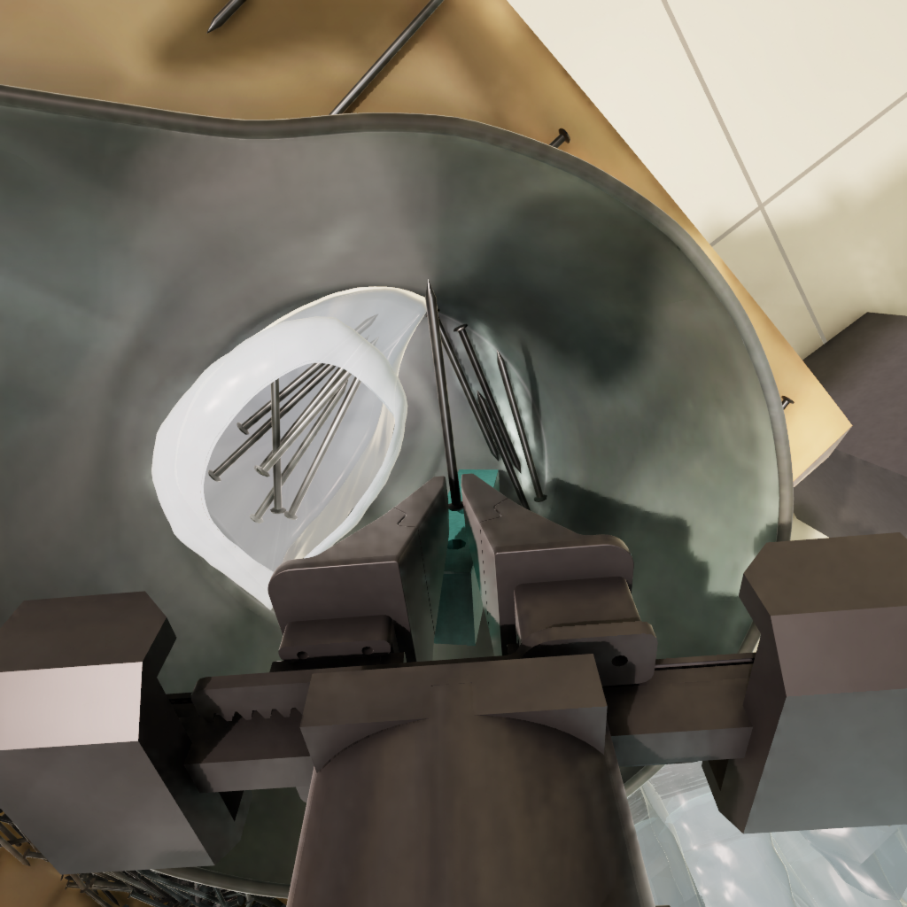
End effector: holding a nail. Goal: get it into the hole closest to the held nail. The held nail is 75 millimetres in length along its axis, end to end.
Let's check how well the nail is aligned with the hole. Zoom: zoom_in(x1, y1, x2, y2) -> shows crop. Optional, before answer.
zoom_in(390, 410, 540, 560)
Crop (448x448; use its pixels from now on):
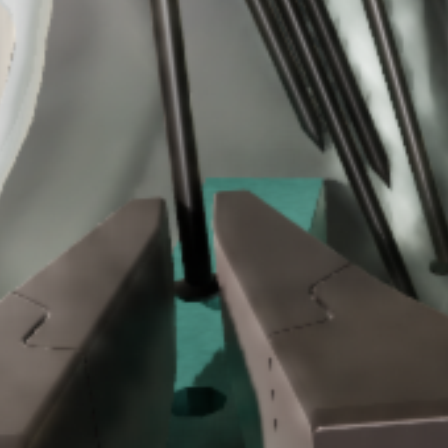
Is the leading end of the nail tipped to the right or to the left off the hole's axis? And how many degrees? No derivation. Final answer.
right, 3.2 degrees
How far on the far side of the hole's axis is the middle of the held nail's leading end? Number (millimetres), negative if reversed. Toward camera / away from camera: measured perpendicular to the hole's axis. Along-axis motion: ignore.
1.5
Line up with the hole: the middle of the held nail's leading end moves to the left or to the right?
left
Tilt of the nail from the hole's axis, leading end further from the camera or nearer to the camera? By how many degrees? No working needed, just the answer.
further, 0.4 degrees
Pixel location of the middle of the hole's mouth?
(194, 401)
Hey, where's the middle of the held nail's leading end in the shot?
(200, 292)
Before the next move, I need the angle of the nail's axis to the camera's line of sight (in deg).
65.6 degrees
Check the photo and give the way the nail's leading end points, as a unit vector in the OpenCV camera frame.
[0.12, 0.94, 0.33]
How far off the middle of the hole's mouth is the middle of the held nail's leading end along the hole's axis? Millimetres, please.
12.9 mm
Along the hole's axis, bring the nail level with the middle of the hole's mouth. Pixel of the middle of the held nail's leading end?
(207, 394)
